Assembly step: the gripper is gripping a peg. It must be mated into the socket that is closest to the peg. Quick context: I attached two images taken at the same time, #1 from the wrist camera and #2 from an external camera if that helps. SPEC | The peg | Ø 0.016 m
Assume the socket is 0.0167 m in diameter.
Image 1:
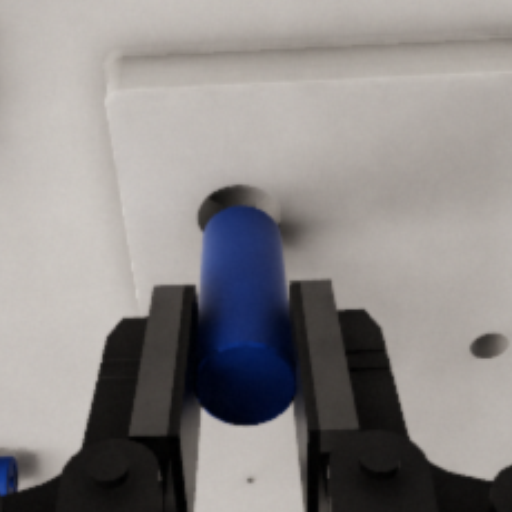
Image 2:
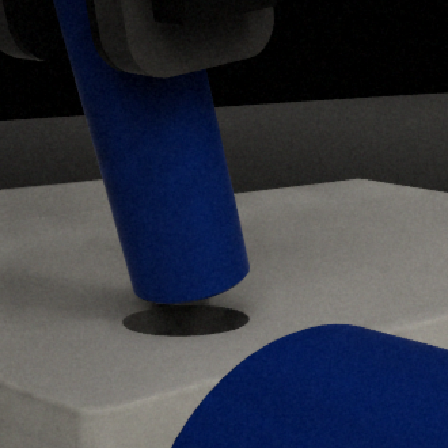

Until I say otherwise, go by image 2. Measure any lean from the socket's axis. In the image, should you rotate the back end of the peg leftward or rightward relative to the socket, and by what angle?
Rightward, 11°
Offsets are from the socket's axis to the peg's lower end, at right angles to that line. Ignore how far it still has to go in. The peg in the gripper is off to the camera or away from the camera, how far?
Away from the camera, 1.2 mm.
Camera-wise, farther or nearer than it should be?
Farther
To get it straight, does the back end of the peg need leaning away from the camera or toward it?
Away from the camera
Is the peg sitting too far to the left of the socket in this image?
No
